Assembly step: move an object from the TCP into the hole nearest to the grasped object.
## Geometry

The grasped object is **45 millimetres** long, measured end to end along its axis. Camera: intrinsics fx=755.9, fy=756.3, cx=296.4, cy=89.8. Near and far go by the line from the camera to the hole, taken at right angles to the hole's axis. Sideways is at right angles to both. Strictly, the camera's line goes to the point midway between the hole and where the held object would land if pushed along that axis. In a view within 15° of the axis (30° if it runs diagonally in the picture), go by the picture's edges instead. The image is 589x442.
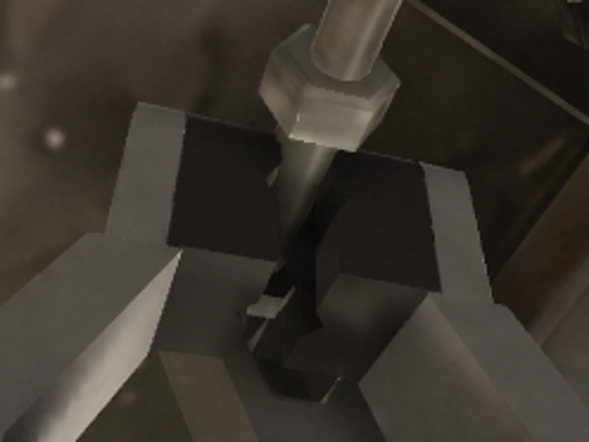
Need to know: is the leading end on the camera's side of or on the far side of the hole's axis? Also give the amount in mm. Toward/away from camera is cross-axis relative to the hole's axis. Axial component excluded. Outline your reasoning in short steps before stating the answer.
Leading end at (248, 277), hole at (299, 353)
Gap along the axis ≈ 7.1 mm
Pushed straight in, it lands at (234, 307)
Its miss has a component of 6.5 px away from the camera
Scale that way ≈ 7.19 px/mm
Offset = 6.5 / 7.19 = 0.9 mm
So: 0.9 mm to the far side
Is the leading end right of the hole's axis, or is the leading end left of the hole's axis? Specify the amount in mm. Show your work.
Leading end at (248, 277), hole at (299, 353)
Gap along the axis ≈ 7.1 mm
Pushed straight in, it lands at (234, 307)
Its miss has a component of 79.1 px left
Scale that way ≈ 8.13 px/mm
Offset = 79.1 / 8.13 = 9.7 mm
So: 9.7 mm left
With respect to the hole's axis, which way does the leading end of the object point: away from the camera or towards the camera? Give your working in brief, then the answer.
If it were straight, the object would be seen about 34° from end-on
It's seen about 38° from end-on
Its rear end leans 38 - 34 = 4° away from the camera, so its leading end points towards the camera
So: towards
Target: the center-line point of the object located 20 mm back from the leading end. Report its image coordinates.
(296, 163)
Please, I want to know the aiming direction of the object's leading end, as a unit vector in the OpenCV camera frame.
[-0.29, 0.74, 0.61]
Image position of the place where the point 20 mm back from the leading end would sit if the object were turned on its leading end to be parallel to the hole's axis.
(295, 174)
